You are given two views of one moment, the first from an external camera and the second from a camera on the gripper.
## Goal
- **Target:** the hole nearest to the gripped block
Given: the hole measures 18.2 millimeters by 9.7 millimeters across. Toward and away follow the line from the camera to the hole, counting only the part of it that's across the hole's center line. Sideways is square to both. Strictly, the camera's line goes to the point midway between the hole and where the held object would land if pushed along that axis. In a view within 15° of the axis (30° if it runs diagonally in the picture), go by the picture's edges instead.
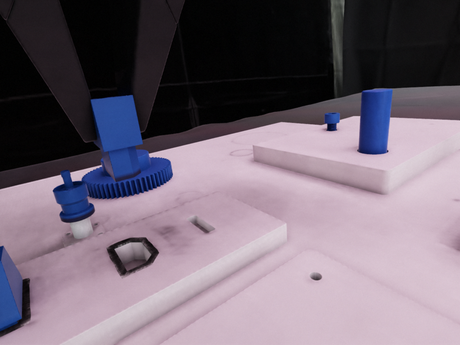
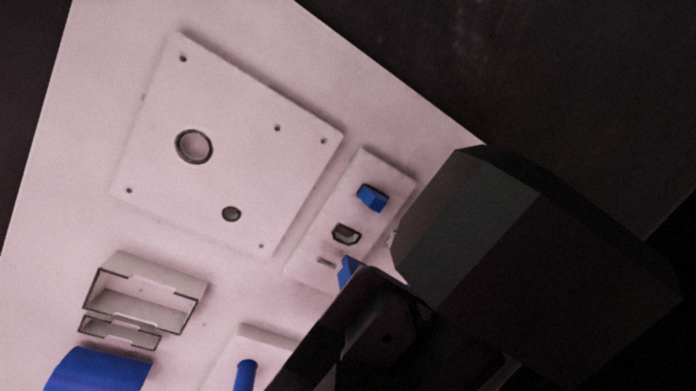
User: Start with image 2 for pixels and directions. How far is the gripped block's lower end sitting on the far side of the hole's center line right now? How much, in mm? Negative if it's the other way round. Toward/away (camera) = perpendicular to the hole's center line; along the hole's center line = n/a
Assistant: 5.6

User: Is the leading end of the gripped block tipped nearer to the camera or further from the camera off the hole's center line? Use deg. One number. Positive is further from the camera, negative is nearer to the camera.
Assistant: -0.2

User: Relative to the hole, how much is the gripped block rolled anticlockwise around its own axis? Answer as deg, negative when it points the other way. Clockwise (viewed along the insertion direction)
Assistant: -3.5
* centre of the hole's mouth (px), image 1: [133, 252]
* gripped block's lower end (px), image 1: [123, 172]
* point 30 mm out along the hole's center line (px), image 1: [113, 175]
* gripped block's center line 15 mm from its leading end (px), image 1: [113, 129]
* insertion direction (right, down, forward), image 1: [0.10, 0.94, 0.32]
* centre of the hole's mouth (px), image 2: [345, 235]
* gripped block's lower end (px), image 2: [352, 264]
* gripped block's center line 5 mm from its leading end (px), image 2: [354, 268]
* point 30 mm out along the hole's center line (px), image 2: [351, 258]
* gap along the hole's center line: 28.9 mm
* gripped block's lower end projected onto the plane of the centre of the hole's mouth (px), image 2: [346, 241]
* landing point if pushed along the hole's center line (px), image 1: [141, 243]

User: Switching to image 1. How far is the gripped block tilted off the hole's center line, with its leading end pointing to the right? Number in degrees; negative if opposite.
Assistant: -0.1
